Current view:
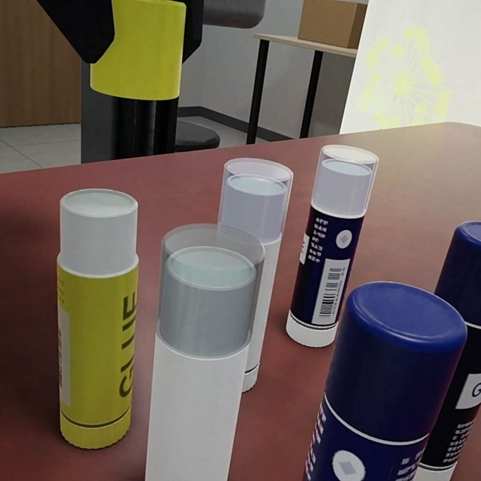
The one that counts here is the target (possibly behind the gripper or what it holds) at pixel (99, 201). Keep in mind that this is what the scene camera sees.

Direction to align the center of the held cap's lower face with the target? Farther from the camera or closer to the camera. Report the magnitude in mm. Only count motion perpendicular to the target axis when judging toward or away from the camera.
7.2 mm closer

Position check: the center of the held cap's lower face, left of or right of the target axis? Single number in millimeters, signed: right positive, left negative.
9.3

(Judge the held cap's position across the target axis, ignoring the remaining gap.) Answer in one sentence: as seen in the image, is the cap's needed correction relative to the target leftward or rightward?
Its needed correction is leftward.
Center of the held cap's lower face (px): (135, 90)
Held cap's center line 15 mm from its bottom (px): (137, 35)
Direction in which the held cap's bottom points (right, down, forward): [-0.13, 0.90, 0.42]
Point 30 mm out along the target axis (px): (101, 99)
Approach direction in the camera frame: [-0.13, 0.90, 0.42]
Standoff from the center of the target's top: 32.0 mm
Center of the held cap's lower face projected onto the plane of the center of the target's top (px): (131, 194)
